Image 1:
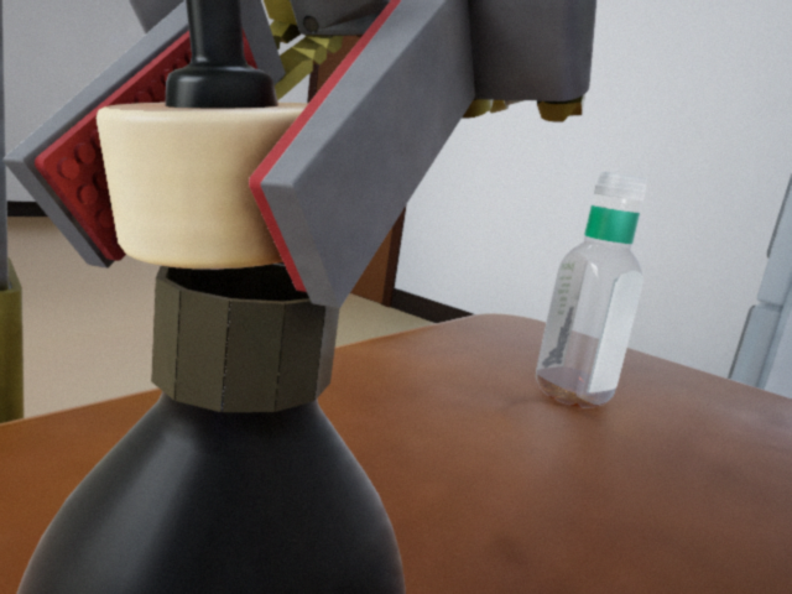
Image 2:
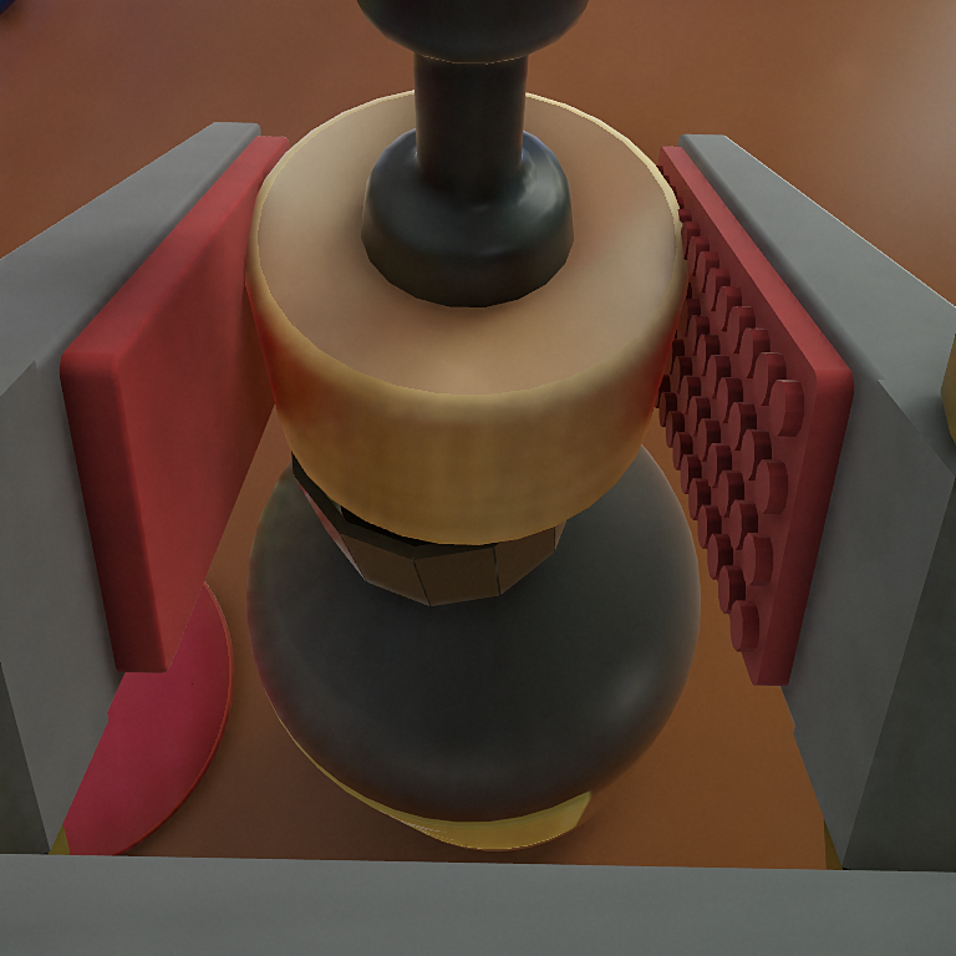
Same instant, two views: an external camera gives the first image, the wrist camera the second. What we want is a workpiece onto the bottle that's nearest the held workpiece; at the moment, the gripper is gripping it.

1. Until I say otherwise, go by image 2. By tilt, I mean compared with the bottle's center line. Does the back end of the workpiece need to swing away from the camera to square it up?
No

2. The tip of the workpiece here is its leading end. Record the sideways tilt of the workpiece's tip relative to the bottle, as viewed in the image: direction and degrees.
Left, 6°

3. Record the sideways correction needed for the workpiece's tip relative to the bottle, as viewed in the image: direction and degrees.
Right, 6°

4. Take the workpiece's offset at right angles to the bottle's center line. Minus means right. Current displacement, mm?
-3.9 mm

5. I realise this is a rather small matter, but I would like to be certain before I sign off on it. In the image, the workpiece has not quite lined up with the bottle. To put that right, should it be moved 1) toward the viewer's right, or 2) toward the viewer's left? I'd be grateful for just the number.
2
